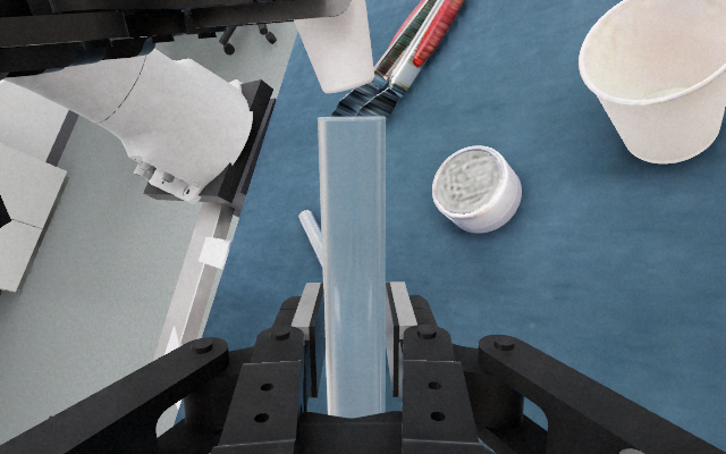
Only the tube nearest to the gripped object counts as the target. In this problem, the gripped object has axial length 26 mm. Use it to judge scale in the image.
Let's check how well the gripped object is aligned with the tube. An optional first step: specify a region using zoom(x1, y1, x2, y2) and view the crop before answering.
zoom(260, 0, 420, 160)
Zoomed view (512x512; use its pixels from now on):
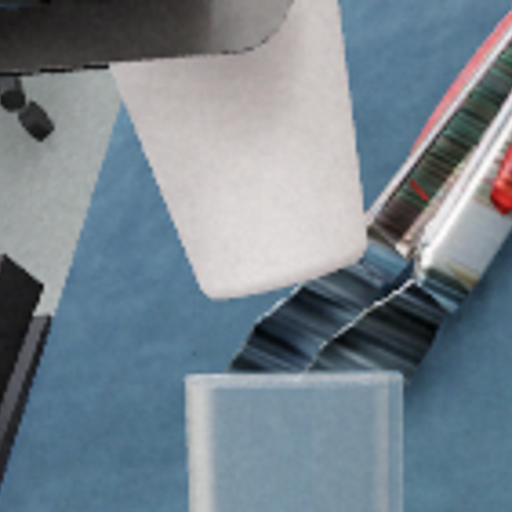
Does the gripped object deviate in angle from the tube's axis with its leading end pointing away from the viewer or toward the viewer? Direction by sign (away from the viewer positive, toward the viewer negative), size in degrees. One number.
10.6
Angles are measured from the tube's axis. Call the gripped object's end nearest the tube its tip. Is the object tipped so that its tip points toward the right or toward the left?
Its tip points toward the right.
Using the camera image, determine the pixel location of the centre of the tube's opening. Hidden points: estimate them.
(294, 373)
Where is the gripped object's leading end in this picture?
(286, 275)
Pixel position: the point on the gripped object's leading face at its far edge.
(283, 265)
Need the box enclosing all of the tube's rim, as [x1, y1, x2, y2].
[198, 372, 391, 374]
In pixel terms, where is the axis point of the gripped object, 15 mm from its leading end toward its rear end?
(239, 96)
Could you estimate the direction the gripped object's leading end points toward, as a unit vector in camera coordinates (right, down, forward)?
[0.25, 0.88, 0.41]
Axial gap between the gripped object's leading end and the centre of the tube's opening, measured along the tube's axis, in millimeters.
8.5 mm
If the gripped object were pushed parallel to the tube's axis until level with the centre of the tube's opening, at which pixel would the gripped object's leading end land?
(288, 373)
